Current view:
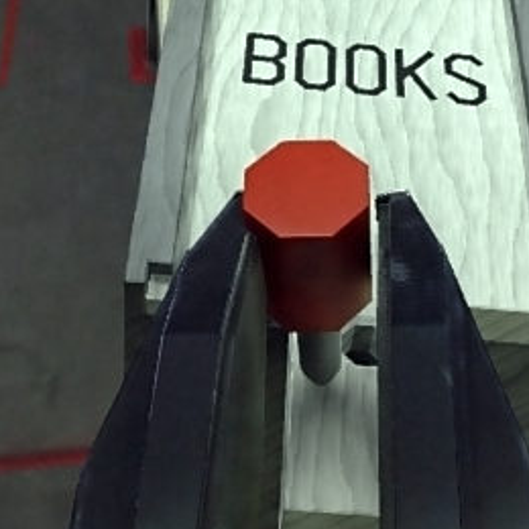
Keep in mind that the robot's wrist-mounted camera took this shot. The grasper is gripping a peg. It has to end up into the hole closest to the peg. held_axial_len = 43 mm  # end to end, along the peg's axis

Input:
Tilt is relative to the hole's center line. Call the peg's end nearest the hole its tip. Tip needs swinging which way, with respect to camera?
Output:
Toward the camera.
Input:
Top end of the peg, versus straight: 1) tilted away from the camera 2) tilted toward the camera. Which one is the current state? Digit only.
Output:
2
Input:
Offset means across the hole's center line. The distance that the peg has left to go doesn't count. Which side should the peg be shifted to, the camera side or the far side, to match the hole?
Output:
The far side, 8.8 mm.
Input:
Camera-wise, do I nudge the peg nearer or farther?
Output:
farther
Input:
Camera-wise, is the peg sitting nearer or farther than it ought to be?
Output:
nearer
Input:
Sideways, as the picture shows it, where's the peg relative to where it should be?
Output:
Too far left
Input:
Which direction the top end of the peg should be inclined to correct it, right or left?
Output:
It should be inclined to the right.
